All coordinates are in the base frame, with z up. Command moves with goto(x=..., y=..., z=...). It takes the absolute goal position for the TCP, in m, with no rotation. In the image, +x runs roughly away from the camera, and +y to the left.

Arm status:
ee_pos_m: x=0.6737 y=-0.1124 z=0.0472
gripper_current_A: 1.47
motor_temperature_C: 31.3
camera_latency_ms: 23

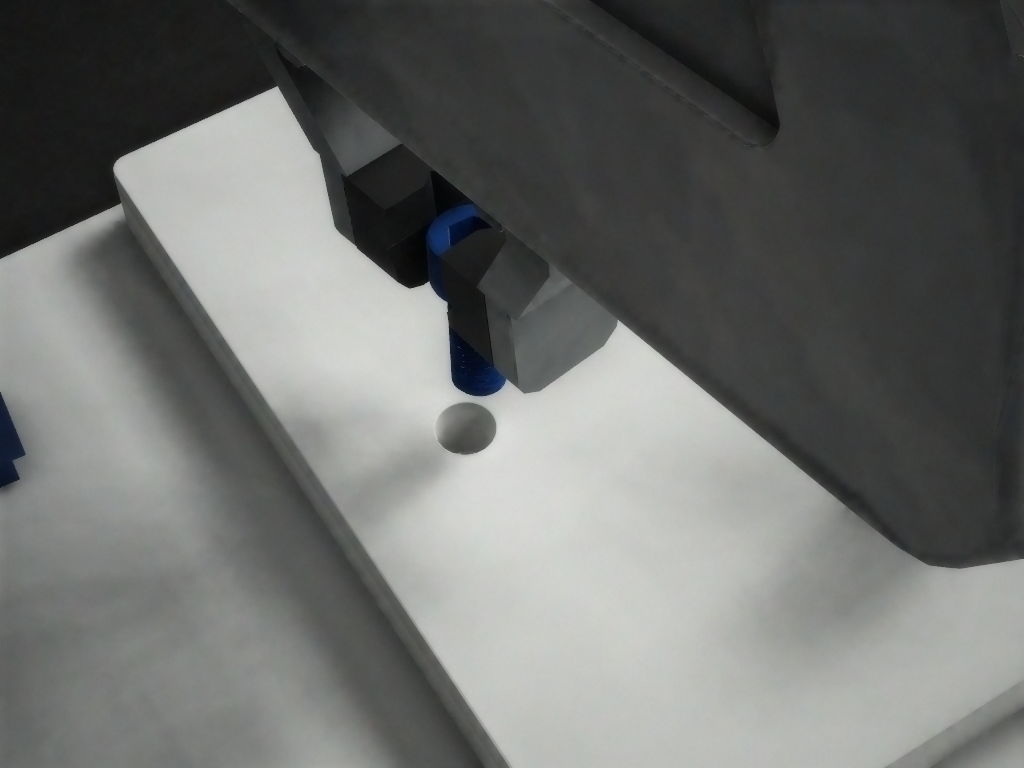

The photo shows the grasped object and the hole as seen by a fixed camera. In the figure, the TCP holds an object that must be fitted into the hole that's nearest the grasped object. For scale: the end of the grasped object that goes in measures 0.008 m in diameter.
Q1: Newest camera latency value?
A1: 23 ms
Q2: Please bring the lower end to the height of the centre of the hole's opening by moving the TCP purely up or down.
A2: goto(x=0.6737, y=-0.1124, z=0.0368)
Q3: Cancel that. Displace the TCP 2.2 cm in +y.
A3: goto(x=0.6737, y=-0.0904, z=0.0472)
